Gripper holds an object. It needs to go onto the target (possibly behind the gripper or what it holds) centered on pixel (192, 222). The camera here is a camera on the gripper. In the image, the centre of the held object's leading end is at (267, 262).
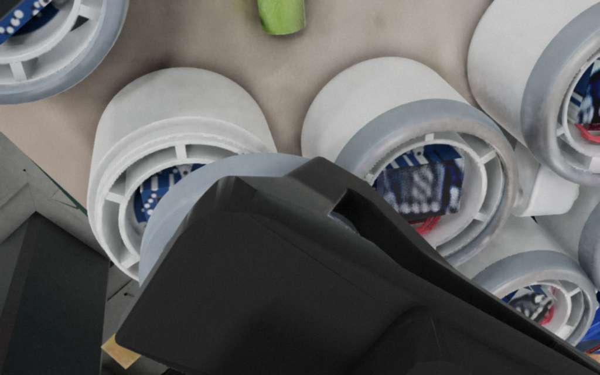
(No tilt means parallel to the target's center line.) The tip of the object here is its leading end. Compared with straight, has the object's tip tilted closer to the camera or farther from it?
Farther from the camera.
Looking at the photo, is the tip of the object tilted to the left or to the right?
To the right.
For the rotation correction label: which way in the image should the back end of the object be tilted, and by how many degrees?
Right, 11°
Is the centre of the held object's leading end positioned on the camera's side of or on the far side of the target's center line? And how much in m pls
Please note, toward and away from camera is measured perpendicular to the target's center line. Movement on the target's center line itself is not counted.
Camera's side, 0.0039 m
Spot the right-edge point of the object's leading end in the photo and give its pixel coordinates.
(391, 251)
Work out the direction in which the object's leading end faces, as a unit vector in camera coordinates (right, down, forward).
[-0.02, -0.50, 0.86]
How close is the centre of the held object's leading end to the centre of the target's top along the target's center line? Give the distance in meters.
0.0287 m
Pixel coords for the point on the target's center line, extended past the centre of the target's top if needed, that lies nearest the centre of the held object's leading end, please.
(200, 288)
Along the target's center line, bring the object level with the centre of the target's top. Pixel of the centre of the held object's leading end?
(251, 199)
